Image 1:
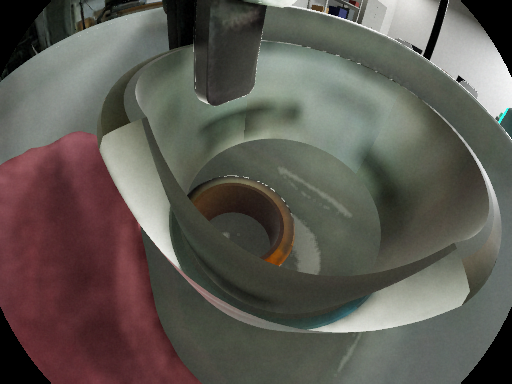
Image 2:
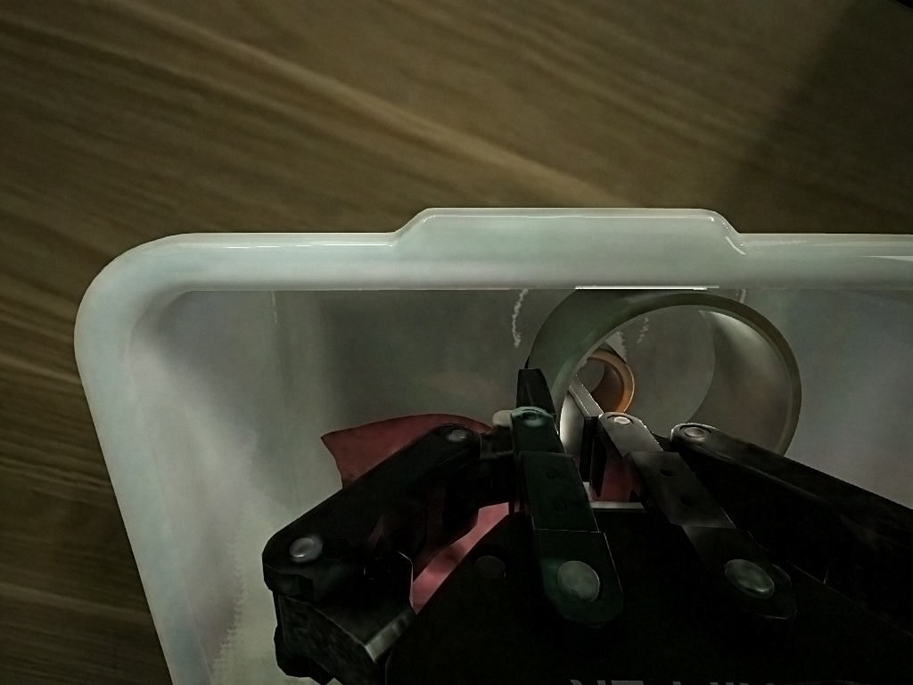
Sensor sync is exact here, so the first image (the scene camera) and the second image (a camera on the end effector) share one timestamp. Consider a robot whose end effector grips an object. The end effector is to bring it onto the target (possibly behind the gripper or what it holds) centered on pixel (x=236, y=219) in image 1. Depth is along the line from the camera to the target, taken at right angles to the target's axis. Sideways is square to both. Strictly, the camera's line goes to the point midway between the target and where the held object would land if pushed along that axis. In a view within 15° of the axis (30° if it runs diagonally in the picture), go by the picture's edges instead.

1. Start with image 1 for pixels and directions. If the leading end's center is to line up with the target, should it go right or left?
Left
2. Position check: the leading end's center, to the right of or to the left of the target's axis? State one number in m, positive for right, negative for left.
0.0185
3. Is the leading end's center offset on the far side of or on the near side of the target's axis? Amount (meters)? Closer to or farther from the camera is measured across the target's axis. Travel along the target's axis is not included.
0.0077 m to the far side
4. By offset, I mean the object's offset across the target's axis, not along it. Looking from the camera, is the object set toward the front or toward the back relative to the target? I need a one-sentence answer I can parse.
It is set toward the back.
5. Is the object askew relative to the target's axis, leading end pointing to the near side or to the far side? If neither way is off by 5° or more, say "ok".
ok
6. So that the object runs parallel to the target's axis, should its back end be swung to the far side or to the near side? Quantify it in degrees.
3° to the near side
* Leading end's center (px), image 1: (293, 201)
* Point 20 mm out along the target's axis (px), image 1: (237, 187)
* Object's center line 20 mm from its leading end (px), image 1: (310, 159)
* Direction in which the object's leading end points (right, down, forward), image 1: [-0.10, 0.63, 0.77]
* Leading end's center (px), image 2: (625, 372)
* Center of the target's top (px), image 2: (583, 391)
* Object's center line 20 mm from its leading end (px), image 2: (643, 391)
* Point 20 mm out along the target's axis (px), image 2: (596, 413)
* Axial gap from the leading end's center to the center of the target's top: 0.0102 m
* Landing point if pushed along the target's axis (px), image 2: (617, 362)
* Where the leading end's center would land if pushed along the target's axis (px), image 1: (286, 215)
